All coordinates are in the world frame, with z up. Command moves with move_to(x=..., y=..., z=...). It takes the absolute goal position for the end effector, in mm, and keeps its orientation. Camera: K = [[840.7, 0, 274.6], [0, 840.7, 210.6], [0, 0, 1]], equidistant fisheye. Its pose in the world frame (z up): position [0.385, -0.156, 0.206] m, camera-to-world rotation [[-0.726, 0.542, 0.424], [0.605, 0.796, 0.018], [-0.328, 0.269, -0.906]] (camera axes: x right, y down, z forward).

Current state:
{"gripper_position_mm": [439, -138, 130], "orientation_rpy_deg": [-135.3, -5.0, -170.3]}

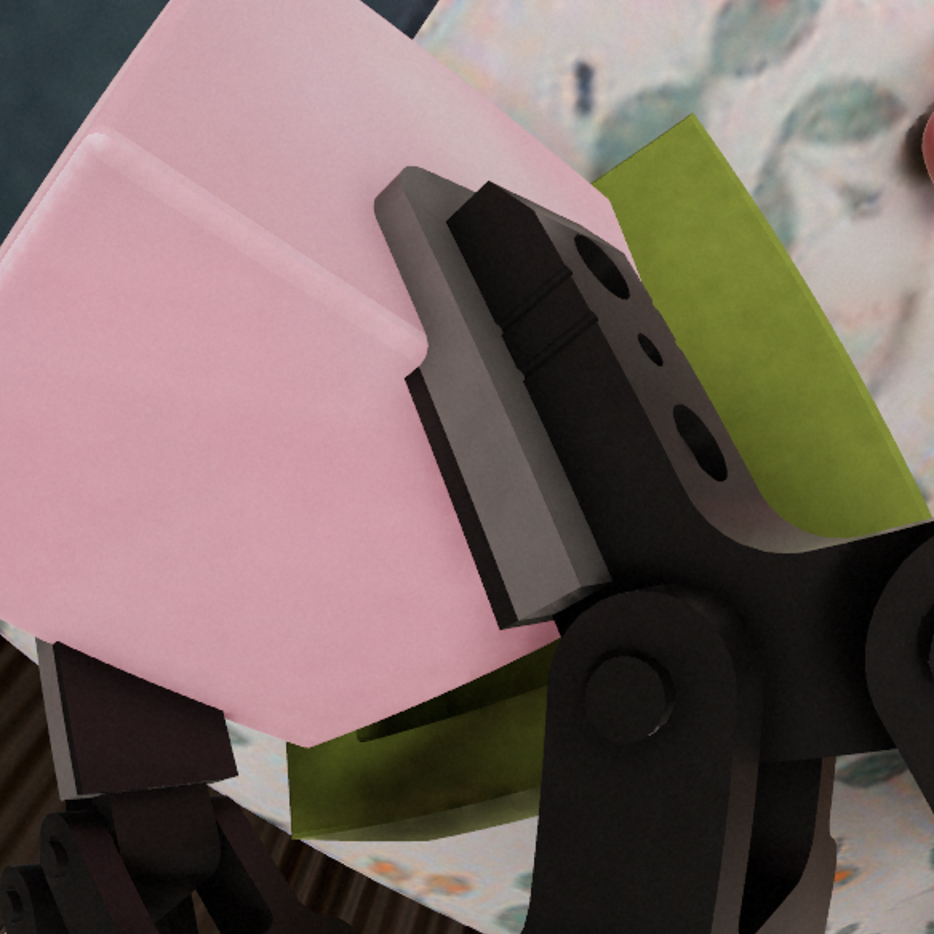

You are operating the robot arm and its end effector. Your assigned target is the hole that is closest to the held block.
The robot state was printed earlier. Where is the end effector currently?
[439, -138, 130]
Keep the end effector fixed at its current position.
move_to(x=439, y=-138, z=130)
